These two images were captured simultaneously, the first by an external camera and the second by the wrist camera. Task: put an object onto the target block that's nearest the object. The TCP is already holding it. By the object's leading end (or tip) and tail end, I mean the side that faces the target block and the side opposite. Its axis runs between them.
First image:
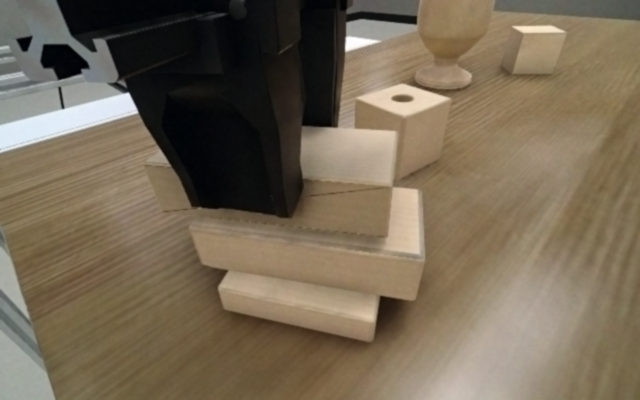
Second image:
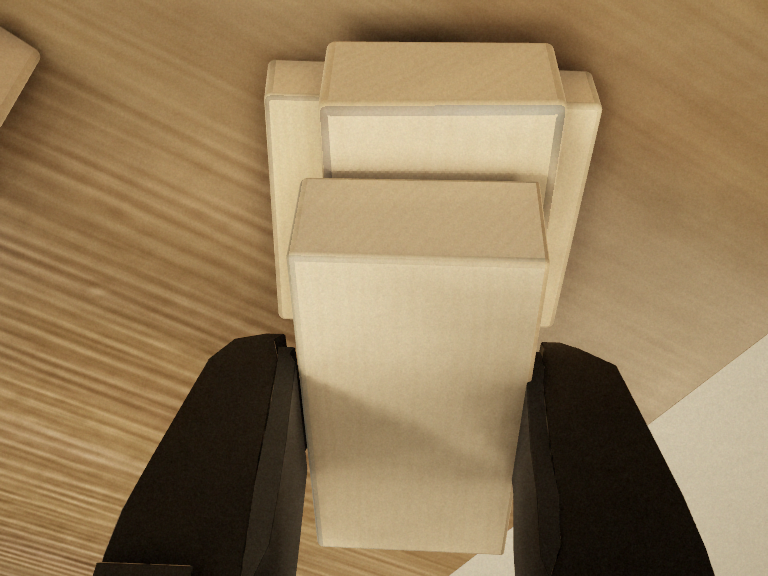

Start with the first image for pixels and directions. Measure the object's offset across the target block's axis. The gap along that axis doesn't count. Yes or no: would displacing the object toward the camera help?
Yes
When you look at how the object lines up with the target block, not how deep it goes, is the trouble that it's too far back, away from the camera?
Yes
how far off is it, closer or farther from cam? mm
farther, 5 mm
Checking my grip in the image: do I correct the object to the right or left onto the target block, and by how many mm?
Right, 7 mm
